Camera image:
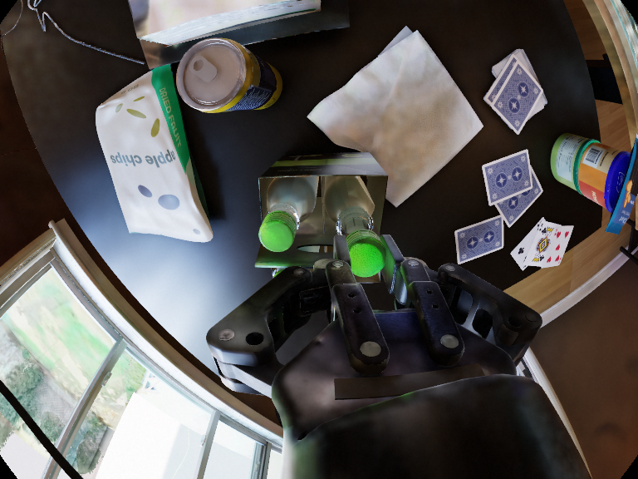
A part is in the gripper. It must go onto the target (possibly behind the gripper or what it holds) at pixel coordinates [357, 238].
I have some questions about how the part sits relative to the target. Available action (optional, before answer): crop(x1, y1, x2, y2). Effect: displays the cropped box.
crop(300, 190, 400, 290)
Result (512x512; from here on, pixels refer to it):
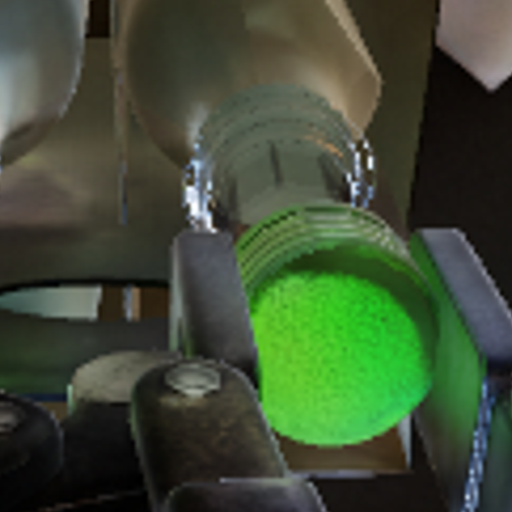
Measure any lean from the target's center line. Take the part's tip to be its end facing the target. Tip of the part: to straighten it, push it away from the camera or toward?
Toward
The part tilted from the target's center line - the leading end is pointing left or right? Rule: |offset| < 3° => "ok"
left
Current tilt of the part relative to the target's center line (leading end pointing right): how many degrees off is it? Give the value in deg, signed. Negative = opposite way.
-4
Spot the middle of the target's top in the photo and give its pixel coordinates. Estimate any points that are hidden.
(293, 248)
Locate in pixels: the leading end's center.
(316, 297)
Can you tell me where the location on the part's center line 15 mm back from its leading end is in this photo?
(336, 342)
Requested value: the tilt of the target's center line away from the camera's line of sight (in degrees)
29°
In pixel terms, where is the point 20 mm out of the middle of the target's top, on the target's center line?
(308, 324)
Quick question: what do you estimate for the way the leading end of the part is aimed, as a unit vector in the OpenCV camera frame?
[-0.01, -0.32, 0.95]
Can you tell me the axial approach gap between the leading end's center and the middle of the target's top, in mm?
15 mm
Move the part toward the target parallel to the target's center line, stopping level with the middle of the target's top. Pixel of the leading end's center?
(304, 241)
